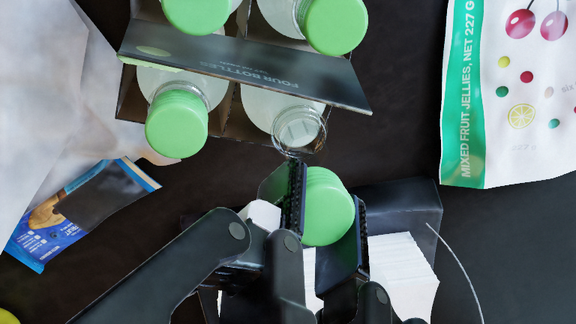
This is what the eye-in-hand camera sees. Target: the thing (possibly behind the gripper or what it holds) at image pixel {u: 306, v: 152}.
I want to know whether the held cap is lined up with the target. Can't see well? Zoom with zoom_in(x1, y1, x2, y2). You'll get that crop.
zoom_in(210, 110, 370, 270)
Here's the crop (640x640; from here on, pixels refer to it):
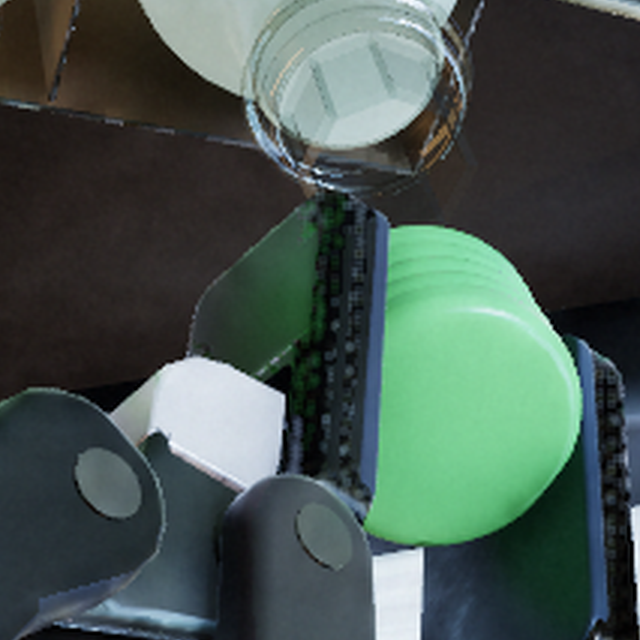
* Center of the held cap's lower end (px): (403, 341)
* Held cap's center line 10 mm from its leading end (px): (428, 390)
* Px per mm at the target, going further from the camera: 7.8

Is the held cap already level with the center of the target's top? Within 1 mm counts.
No
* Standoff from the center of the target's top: 30.7 mm
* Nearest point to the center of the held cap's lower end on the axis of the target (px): (445, 321)

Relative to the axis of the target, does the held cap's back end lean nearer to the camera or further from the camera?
Nearer

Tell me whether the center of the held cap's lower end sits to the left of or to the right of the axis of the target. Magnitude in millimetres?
Left, 4.4 mm

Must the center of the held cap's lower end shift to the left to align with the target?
No

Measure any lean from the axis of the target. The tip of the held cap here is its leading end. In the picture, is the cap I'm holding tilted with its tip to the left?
Yes

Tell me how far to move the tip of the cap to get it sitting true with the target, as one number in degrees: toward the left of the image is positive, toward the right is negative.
-4°

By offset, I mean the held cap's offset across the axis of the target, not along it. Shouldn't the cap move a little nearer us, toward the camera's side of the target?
Yes

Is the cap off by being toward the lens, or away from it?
Away from the lens, 0.7 mm.
